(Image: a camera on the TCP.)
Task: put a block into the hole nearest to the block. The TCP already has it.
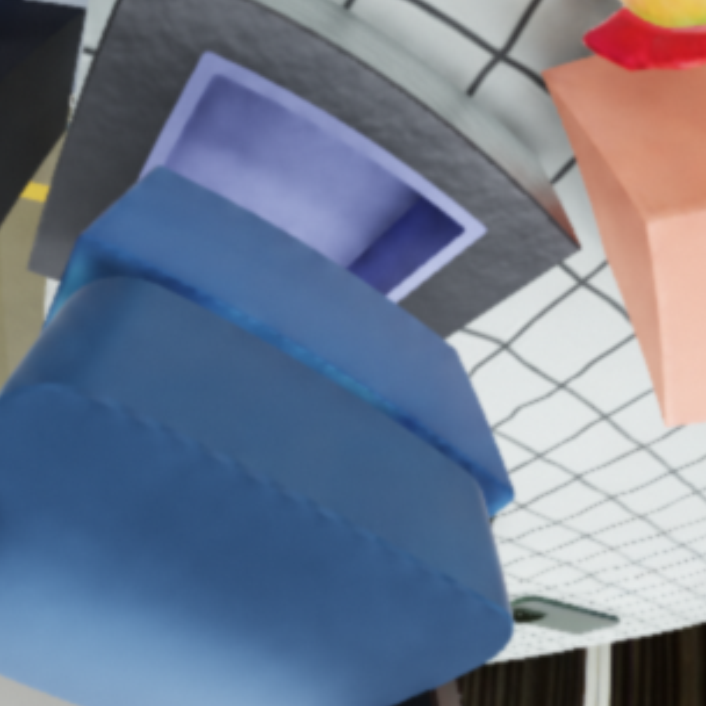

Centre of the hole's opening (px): (277, 239)
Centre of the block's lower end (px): (232, 380)
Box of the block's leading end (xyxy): [42, 162, 458, 529]
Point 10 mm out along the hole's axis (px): (273, 265)
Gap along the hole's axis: 45 mm
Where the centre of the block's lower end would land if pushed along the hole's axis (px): (258, 236)
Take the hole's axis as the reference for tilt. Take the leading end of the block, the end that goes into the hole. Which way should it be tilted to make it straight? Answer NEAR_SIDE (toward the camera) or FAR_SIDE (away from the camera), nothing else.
NEAR_SIDE
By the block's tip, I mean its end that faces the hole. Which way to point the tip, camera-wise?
Toward the camera.
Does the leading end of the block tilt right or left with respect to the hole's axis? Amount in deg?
1 degree left
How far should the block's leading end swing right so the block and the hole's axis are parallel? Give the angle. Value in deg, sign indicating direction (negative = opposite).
1
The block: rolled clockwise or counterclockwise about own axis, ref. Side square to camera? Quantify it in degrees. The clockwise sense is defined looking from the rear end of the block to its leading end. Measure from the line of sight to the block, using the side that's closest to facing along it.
22 degrees clockwise
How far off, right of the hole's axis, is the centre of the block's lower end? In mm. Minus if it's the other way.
-5
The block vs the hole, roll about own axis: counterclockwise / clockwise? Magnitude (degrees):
1 degree counterclockwise
